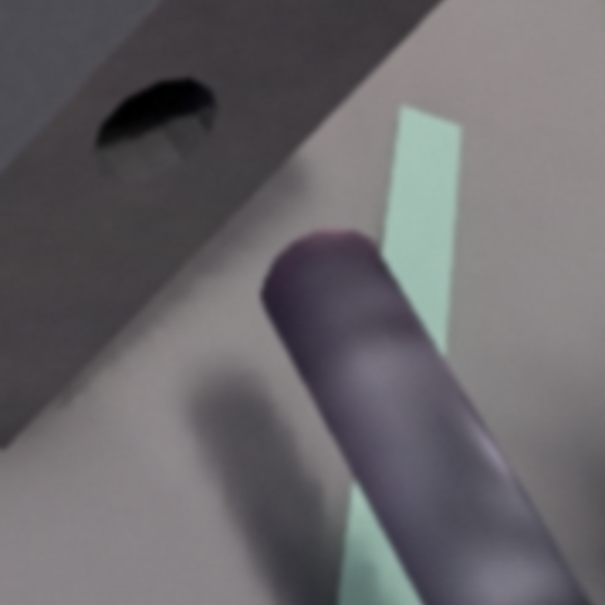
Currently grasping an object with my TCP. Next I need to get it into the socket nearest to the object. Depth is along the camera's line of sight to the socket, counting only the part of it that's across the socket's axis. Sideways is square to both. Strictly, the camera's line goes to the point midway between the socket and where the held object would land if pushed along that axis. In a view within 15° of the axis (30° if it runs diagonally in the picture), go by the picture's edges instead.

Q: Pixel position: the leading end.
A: (308, 255)
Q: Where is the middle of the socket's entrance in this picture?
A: (156, 130)
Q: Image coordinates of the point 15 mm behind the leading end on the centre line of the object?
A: (392, 406)
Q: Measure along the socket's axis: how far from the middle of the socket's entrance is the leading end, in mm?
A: 17.6 mm
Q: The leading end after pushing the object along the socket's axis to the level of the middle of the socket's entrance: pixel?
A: (216, 118)
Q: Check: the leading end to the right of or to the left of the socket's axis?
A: right
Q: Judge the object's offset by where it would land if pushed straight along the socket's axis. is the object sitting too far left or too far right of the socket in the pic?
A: too far right
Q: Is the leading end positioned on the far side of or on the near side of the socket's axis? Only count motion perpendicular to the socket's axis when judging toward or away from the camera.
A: far side
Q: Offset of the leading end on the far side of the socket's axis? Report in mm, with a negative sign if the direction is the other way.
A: 3.6
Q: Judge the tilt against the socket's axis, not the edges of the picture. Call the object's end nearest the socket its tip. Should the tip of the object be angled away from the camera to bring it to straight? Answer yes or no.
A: yes
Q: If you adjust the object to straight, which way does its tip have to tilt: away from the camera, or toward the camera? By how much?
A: Away from the camera, 4 degrees
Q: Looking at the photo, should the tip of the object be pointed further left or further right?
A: It should be pointed further left.
